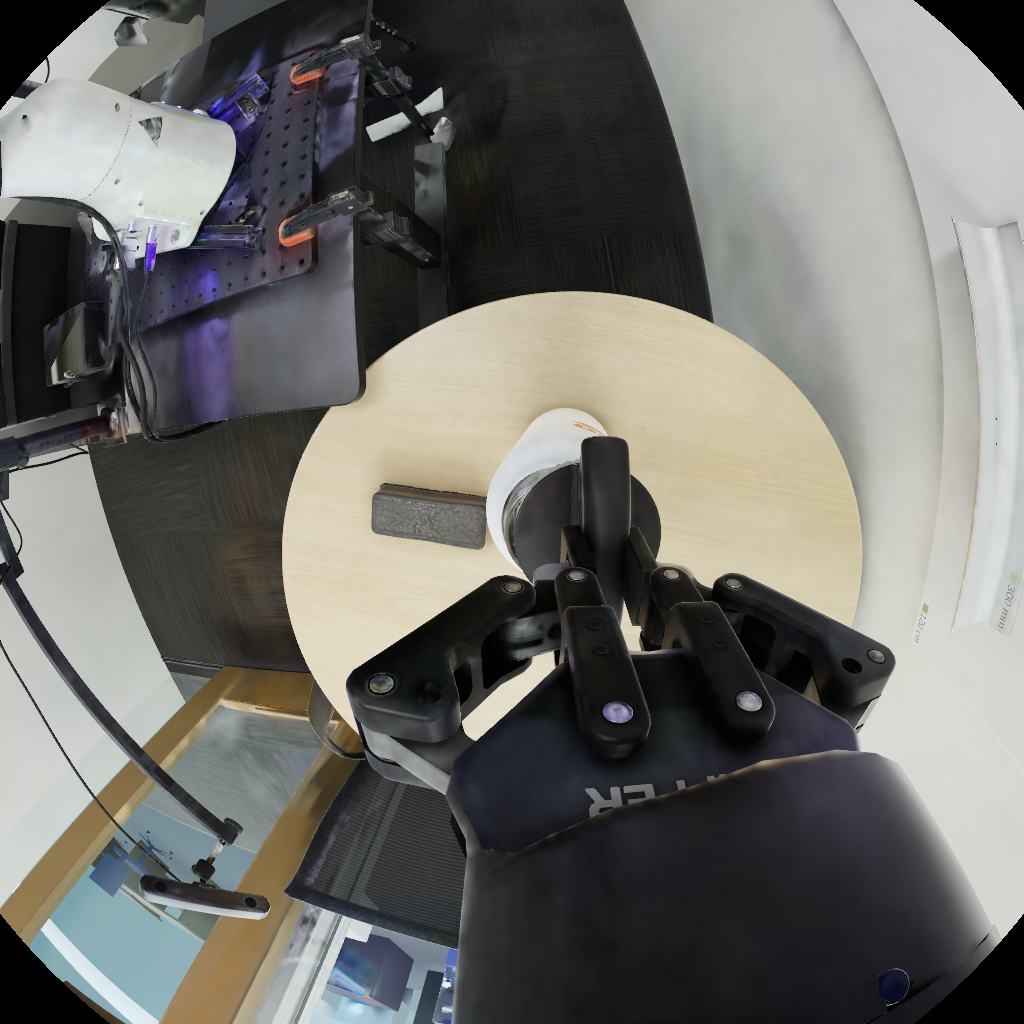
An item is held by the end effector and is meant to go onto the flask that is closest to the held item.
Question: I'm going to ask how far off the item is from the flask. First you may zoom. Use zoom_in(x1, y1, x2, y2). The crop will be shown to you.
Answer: zoom_in(460, 400, 730, 670)
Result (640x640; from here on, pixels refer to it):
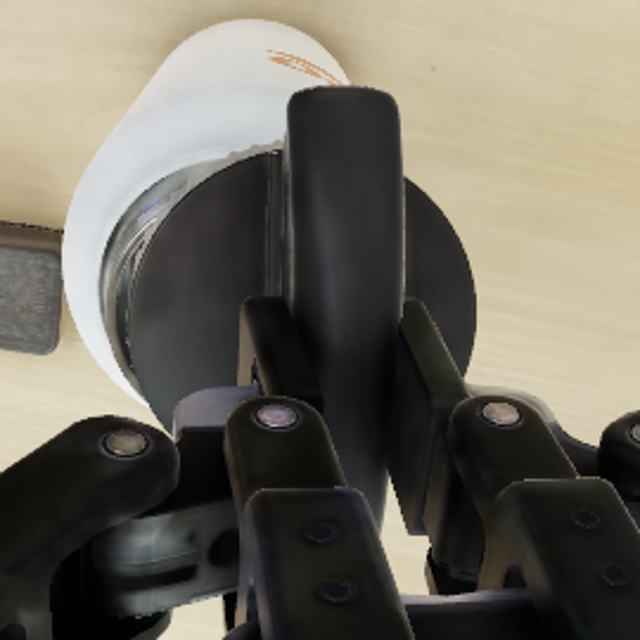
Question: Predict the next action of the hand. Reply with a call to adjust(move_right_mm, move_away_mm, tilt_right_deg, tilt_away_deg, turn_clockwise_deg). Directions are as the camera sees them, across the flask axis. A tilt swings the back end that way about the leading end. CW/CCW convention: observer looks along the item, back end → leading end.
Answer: adjust(-11.9, 5.9, -5, 7, 0)
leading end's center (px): [293, 303]
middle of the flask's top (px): [237, 319]
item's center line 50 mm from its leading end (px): [330, 372]
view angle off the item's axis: 14.8 degrees
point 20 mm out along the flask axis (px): [234, 355]
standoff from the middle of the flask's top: 6 mm
